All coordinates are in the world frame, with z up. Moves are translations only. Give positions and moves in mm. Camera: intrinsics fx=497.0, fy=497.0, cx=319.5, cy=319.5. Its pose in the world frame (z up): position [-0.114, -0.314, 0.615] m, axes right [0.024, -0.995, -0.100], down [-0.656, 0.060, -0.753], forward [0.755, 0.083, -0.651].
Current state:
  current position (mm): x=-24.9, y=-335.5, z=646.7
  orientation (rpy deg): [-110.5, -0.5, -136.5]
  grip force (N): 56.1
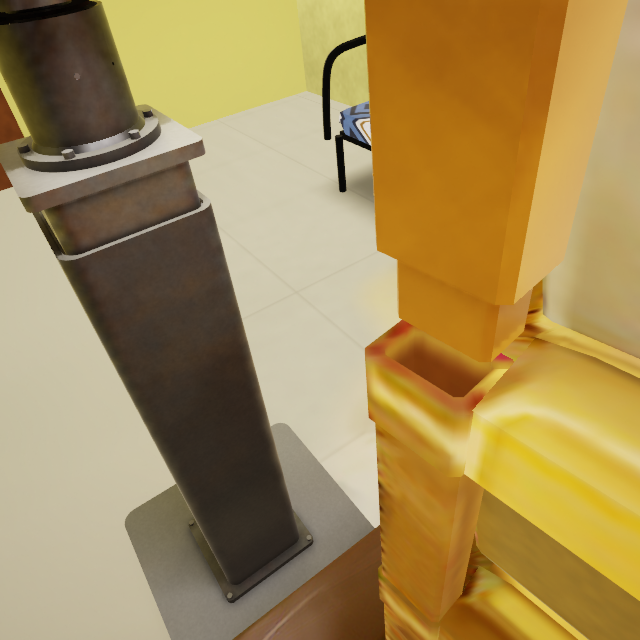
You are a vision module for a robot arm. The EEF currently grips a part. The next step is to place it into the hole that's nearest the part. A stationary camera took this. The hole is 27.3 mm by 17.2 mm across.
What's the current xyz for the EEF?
x=-24.9, y=-335.5, z=646.7

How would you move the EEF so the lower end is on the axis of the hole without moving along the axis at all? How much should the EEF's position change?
x=10.0, y=2.1, z=0.0

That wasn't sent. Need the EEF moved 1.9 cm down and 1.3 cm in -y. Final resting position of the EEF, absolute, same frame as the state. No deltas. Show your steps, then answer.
Now at x=-24.9, y=-335.5, z=646.7
Move by x=0.0, y=-13.0, z=-19.0
x: -24.9 + 0.0 = -24.9
y: -335.5 - 13.0 = -348.5
z: 646.7 - 19.0 = 627.7
So: x=-24.9, y=-348.5, z=627.7
